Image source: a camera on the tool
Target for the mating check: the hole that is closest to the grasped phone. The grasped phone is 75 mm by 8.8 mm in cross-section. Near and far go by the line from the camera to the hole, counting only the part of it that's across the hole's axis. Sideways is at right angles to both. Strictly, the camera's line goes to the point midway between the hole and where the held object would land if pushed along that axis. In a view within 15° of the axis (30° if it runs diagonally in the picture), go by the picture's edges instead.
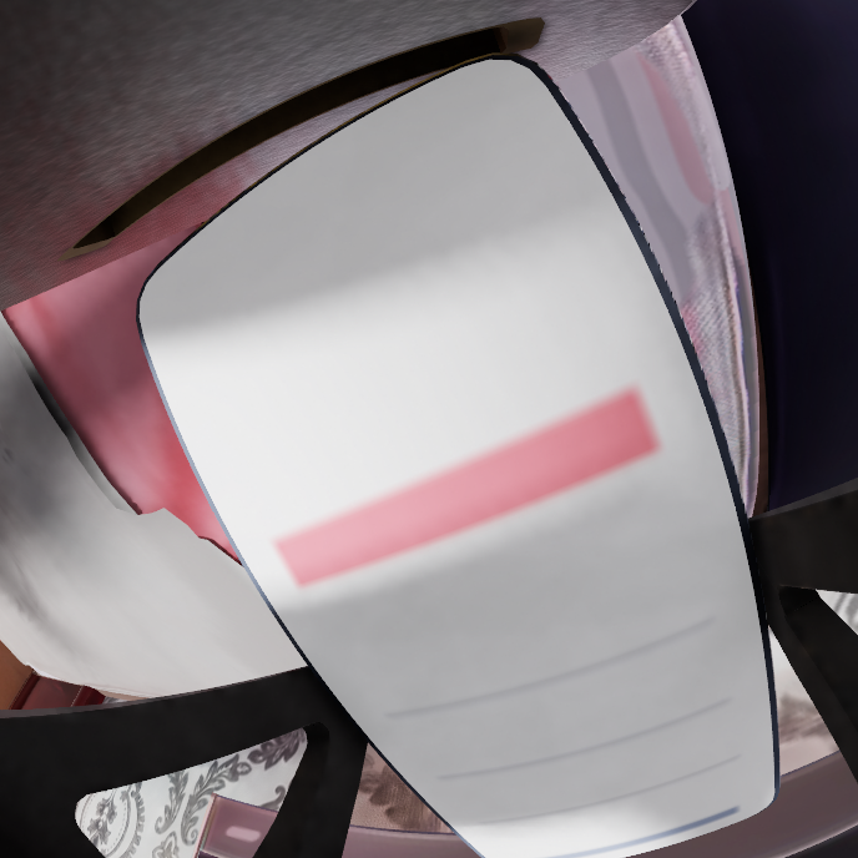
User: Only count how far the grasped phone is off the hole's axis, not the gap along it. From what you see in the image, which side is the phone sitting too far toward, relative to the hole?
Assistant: The right
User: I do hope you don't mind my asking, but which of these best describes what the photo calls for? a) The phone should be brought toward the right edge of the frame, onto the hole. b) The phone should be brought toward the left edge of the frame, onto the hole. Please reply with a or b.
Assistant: b
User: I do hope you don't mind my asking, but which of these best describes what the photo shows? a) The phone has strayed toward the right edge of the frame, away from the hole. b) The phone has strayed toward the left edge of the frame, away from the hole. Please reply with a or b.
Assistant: a
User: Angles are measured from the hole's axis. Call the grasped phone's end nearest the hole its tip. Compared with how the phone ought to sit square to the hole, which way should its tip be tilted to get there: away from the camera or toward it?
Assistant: Toward it
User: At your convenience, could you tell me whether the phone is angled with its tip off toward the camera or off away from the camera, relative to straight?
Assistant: Away
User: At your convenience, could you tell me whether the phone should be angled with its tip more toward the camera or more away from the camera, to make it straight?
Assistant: Toward
